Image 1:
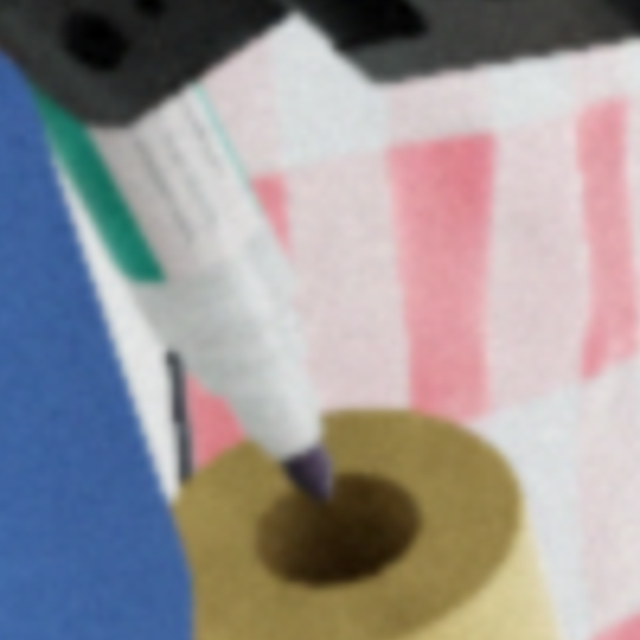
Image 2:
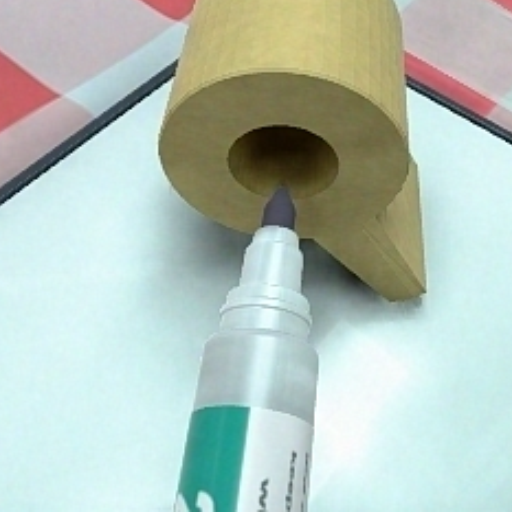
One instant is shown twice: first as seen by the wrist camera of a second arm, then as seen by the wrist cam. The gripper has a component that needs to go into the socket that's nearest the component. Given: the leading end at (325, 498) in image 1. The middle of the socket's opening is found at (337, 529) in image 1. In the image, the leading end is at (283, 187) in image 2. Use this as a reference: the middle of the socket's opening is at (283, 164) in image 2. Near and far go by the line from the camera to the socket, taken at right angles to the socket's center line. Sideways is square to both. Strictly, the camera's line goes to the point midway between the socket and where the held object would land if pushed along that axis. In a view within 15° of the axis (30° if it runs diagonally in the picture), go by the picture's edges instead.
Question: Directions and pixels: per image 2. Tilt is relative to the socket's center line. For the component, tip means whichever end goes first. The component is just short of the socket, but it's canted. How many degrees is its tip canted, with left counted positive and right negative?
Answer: -1.5°
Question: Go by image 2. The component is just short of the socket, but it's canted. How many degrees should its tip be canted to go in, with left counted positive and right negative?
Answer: +1.5°
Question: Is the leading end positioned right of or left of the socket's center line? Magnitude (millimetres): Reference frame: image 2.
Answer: right, 0.4 mm
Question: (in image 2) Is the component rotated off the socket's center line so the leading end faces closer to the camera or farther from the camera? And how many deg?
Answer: closer, 9.5°
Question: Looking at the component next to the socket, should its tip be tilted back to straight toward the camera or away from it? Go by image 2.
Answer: Its tip should be tilted back away from the camera.
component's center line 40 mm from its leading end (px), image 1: (170, 203)
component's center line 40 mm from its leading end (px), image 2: (248, 456)
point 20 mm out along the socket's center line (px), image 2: (272, 267)
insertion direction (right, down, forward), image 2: [0.05, -0.68, 0.73]
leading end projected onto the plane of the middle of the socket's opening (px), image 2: (285, 165)
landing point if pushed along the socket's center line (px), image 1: (335, 531)
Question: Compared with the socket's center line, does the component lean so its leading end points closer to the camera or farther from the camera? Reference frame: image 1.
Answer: closer
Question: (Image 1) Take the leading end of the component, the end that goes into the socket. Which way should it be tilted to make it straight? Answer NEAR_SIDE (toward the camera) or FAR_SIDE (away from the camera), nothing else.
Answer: FAR_SIDE
